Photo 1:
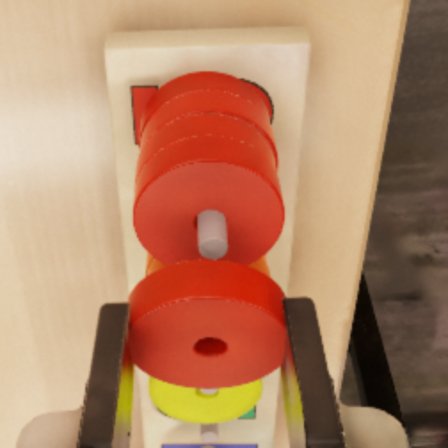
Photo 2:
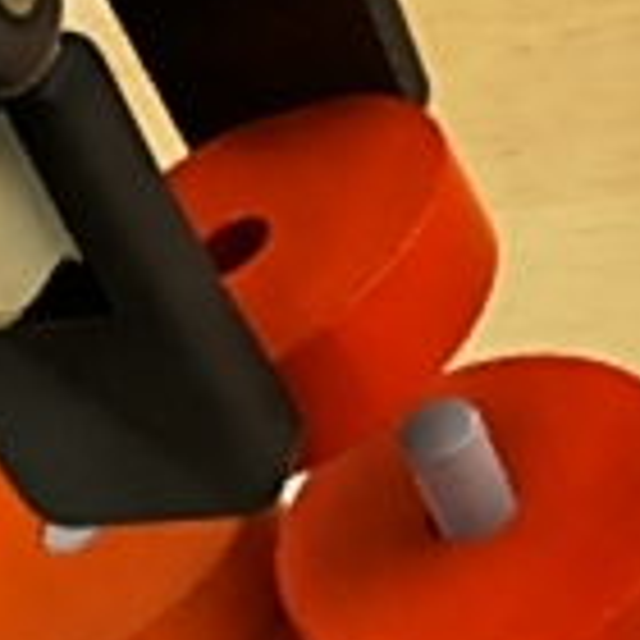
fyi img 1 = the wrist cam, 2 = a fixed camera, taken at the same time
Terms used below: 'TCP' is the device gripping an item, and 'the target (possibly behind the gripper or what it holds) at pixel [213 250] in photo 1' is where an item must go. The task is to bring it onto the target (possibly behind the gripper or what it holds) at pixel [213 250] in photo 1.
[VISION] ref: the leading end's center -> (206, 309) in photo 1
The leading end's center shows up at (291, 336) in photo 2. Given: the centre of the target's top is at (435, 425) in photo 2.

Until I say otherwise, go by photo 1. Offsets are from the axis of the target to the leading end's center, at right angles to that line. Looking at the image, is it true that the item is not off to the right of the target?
Yes
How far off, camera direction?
10 mm too far from the camera.
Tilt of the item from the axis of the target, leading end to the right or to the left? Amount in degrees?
right, 1°
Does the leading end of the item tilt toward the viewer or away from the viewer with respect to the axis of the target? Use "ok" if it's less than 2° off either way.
toward
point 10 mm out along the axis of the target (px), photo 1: (214, 281)
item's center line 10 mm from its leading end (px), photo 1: (207, 346)
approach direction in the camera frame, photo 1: [0.03, -0.62, 0.78]
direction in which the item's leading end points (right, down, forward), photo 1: [0.04, -0.72, 0.70]
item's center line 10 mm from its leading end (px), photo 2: (230, 244)
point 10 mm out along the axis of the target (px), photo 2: (393, 334)
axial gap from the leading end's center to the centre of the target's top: 9 mm
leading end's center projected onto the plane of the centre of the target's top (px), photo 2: (332, 416)
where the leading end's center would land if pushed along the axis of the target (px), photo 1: (205, 280)
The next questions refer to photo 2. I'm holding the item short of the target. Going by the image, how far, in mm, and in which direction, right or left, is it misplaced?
7 mm, left
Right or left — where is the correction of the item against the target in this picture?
Right
